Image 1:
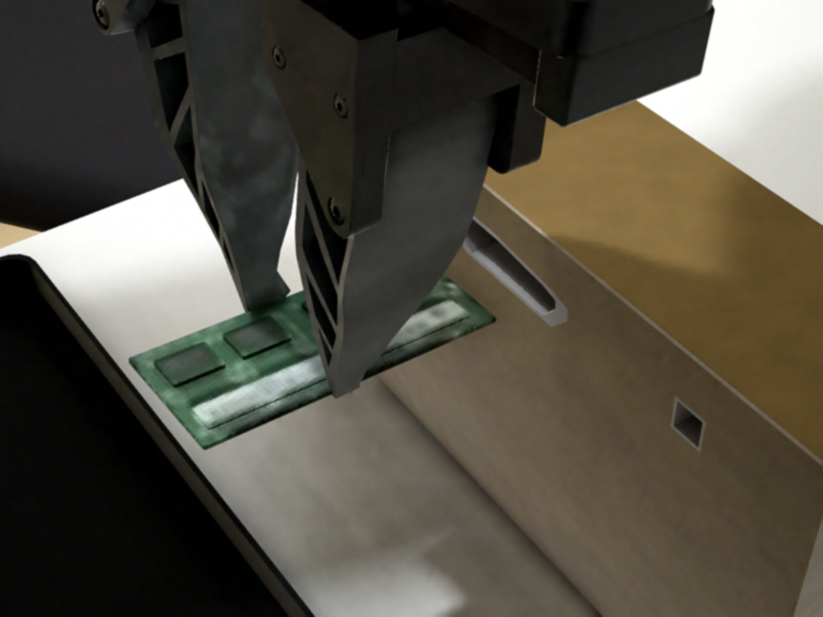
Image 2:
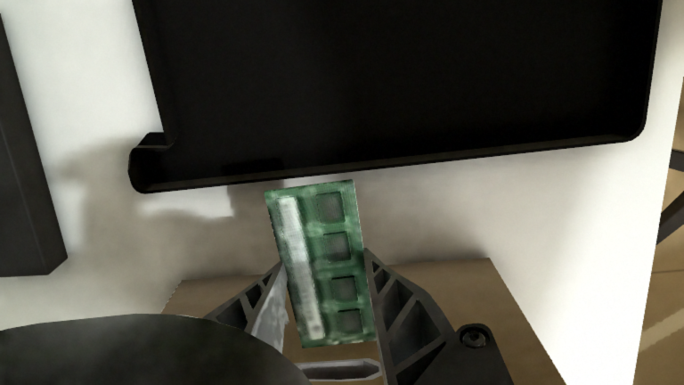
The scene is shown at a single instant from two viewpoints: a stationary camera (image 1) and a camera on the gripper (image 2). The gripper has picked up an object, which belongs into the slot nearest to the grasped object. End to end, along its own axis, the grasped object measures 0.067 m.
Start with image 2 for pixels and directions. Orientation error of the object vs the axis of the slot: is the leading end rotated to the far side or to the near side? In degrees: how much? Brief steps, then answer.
If it were straight, the object would be seen about 51° from end-on
It's seen about 46° from end-on
Its rear end leans 51 - 46 = 5° to the near side, so its leading end points to the far side
Answer: far side, 5°
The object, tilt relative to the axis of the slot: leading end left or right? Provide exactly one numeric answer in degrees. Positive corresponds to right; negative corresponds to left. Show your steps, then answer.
Leading end at [339, 343]
50 mm back along its center line: [317, 231]
If it were straight, that would be at [325, 223]
The difference has a component of 9.3 px left
At about 3.01 px/mm, that's 9.3 / 3.01 = 3.1 mm
Its rear end leans asin(3.1 / 50) = 4° that way, so its leading end points right
Answer: 4
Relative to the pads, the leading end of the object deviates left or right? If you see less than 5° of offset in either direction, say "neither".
neither
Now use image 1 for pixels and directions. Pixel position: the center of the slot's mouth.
[503, 263]
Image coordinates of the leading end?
[453, 283]
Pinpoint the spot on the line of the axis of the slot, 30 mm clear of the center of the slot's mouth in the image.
[381, 319]
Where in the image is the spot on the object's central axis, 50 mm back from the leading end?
[244, 369]
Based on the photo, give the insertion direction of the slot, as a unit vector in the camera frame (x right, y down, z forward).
[0.83, -0.38, 0.40]
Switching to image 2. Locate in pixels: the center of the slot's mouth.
[334, 370]
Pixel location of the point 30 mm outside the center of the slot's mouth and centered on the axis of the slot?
[326, 304]
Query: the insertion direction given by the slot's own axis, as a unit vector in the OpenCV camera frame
[0.09, 0.93, 0.35]
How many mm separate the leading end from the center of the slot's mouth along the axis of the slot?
10.7 mm
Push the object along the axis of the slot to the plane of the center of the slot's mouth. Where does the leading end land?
[341, 366]
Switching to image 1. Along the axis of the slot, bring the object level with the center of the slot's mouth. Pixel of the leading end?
[495, 264]
